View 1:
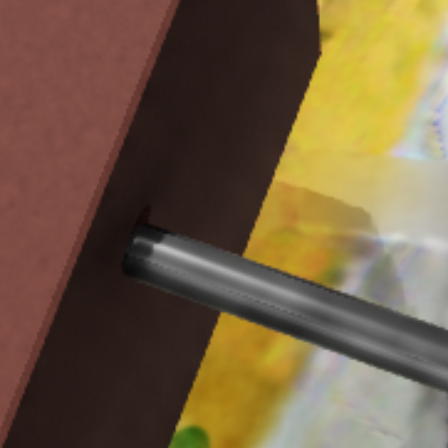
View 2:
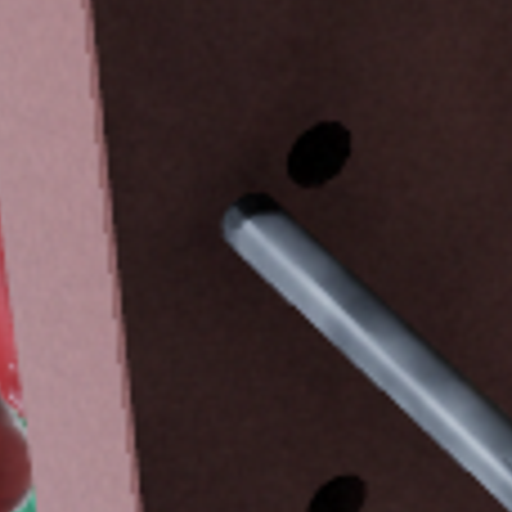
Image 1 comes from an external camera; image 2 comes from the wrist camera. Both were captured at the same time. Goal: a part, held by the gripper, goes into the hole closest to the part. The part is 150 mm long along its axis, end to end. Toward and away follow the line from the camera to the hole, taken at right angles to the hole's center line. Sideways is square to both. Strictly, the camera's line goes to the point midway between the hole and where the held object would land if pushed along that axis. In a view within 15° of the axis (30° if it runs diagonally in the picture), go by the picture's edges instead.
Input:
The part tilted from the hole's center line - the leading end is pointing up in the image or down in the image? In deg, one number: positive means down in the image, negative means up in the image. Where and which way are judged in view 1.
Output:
0.7

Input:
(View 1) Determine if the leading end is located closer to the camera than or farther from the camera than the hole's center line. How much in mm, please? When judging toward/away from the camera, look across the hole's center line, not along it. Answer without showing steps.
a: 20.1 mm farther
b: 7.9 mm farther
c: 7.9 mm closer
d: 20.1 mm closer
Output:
c

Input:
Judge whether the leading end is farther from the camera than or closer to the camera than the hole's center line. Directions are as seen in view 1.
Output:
closer

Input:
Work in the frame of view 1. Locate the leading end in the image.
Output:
x=130, y=247

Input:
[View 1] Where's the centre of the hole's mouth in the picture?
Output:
x=138, y=234

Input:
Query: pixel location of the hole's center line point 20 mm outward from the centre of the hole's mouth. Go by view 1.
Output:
x=336, y=307

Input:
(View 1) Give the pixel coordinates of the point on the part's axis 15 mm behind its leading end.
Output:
x=289, y=304

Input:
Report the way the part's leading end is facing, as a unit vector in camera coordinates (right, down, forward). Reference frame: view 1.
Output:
[-0.92, -0.33, 0.19]

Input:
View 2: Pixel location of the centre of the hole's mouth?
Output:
x=319, y=154

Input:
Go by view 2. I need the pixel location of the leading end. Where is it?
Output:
x=246, y=216

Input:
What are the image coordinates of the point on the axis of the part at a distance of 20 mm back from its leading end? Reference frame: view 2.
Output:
x=383, y=343

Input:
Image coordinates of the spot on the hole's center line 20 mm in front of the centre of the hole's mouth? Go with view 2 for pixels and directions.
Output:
x=458, y=279

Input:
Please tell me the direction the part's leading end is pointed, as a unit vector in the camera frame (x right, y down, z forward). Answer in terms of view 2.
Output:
[-0.62, -0.52, 0.59]

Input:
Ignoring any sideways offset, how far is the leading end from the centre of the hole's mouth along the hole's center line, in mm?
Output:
1.4 mm

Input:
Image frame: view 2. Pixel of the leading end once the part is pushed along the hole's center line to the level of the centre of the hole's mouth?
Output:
x=237, y=207

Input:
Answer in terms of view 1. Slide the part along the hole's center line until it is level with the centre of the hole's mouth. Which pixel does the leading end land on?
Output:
x=115, y=242

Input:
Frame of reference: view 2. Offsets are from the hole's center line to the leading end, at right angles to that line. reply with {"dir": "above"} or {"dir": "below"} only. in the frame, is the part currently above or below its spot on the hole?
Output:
{"dir": "below"}

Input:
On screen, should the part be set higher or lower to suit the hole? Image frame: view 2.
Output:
higher

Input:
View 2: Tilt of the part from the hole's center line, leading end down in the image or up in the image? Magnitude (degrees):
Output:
0.2 deg down
